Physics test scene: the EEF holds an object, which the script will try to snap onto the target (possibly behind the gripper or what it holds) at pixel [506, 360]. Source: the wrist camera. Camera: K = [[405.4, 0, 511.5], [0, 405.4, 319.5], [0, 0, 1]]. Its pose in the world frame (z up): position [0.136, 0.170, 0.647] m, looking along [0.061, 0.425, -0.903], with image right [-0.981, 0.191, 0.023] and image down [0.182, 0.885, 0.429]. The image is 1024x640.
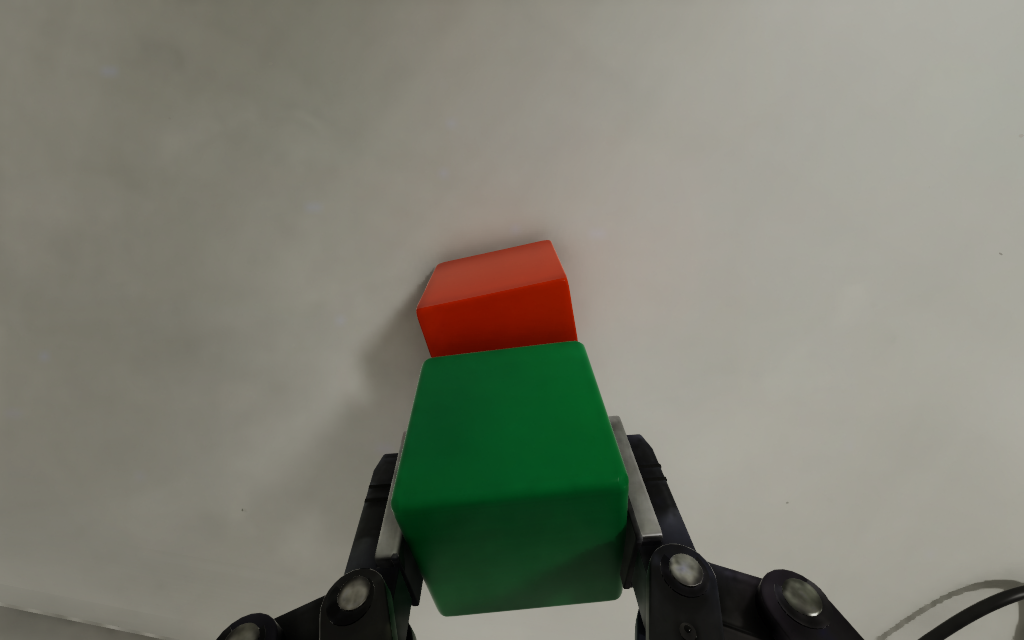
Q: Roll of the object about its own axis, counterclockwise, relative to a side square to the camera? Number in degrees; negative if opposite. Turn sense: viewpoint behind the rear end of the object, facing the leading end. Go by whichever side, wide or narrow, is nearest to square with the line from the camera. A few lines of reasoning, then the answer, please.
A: Across its leading end, its midline runs from (439, 415) to (584, 398)
Square to the camera, that would run from (438, 411) to (584, 403)
So it's rolled about 4° counterclockwise
Final answer: 4
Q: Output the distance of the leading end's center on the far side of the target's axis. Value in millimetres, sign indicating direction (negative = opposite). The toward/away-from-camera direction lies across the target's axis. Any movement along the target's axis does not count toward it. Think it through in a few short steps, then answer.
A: Leading end at (511, 407), target at (506, 360)
Gap along the axis ≈ 6.4 mm
Pushed straight on, it lands at (511, 395)
Its miss has a component of 35.5 px to the far side
Scale that way ≈ 2.46 px/mm
Offset = 35.5 / 2.46 = 14.4 mm
Final answer: 14.4
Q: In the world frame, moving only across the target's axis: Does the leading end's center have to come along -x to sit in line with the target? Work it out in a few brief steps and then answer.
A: Move right ≈ -1.1 mm, along [-0.99, 0.17, 0.00]
Move to the far side ≈ -14.4 mm, along [0.17, 0.99, 0.00]
x: -1.1 × -0.99 + -14.4 × 0.17 = -1.4 mm
Final answer: yes
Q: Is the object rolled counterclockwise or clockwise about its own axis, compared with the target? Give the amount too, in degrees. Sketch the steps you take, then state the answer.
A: Across its leading end, its midline runs from (439, 415) to (584, 398)
Matched to the target, that would run from (441, 419) to (584, 393)
So it's rolled about 5° clockwise
Final answer: 5 degrees clockwise
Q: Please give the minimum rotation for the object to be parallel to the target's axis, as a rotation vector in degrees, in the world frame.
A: [7, 0, 0]
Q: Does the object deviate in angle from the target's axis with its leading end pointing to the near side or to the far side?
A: near side
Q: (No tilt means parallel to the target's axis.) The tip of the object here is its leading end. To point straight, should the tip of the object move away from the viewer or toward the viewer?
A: away
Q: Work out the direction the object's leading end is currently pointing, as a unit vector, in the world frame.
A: [-0.01, -0.11, -0.99]
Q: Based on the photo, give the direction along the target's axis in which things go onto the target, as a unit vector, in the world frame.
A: [0.00, 0.00, -1.00]
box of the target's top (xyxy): [413, 277, 589, 429]
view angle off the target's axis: 31 degrees
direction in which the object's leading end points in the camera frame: [-0.04, -0.53, 0.85]
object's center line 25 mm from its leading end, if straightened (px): (513, 462)
